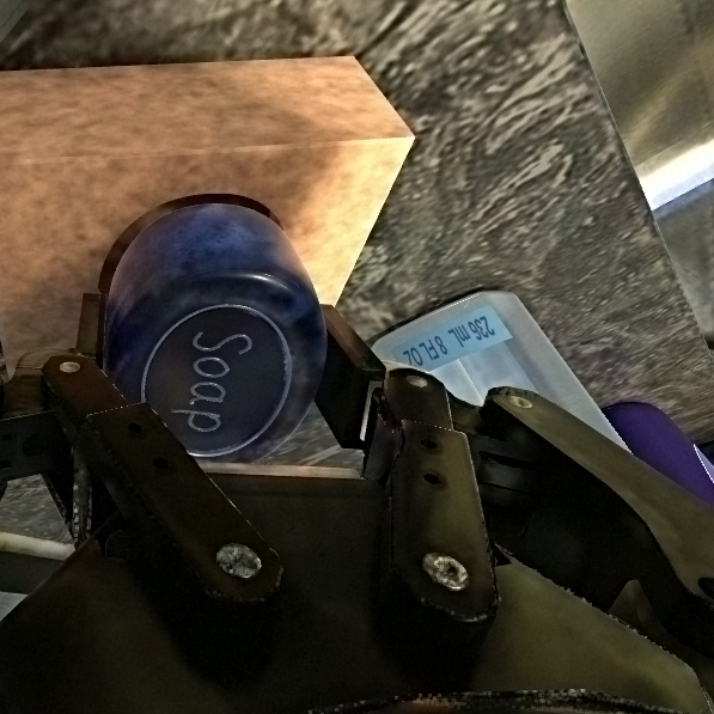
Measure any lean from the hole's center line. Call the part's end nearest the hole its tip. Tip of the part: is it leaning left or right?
Right.
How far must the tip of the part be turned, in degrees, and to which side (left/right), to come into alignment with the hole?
3.3 degrees, left
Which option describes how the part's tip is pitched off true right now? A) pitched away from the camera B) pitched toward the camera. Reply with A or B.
A
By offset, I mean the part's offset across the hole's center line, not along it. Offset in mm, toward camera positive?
5 mm
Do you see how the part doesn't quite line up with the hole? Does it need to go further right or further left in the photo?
It needs to go further left.
